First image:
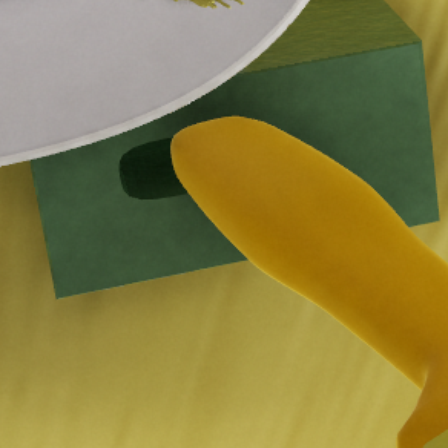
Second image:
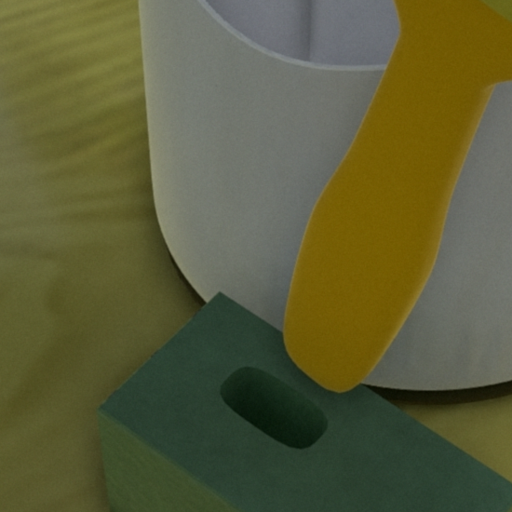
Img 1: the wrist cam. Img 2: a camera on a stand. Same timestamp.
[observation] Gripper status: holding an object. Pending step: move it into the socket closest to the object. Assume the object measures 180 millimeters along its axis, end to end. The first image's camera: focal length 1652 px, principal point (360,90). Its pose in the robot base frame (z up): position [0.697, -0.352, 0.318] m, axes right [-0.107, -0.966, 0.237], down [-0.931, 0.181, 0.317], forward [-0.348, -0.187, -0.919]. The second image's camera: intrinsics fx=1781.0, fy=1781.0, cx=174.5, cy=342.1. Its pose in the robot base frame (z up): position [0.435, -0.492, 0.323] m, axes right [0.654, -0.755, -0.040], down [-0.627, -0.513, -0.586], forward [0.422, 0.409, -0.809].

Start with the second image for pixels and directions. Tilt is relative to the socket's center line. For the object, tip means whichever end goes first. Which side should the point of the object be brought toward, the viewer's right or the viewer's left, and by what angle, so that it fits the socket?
The viewer's right, 10°
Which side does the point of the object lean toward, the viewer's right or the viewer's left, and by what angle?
The viewer's left, 10°
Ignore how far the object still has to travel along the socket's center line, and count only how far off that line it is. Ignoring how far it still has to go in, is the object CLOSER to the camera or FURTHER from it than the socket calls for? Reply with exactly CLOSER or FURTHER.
FURTHER
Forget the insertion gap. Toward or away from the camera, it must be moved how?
Toward the camera
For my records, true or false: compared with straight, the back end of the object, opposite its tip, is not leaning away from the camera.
True
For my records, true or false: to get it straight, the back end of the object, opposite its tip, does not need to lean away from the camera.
False
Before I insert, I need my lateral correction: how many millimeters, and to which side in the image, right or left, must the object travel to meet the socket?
8.1 mm, left
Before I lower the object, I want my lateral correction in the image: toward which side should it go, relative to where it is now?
The left.
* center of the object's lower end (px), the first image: (203,134)
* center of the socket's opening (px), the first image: (181,165)
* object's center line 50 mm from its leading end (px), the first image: (320,231)
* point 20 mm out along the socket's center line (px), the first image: (197,207)
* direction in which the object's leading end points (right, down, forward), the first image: [-0.43, -0.27, 0.86]
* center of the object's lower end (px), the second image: (317,370)
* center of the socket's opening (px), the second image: (273,407)
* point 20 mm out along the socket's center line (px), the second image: (274,345)
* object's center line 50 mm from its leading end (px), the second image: (375,230)
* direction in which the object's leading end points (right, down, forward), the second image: [-0.12, 0.47, 0.87]
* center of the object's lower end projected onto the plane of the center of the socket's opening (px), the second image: (316,392)
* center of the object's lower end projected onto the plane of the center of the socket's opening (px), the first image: (197,120)
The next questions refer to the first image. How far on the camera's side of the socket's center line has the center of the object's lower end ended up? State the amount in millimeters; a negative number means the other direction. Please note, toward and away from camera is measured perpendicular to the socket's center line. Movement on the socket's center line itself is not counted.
6.8
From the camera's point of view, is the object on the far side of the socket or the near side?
The near side
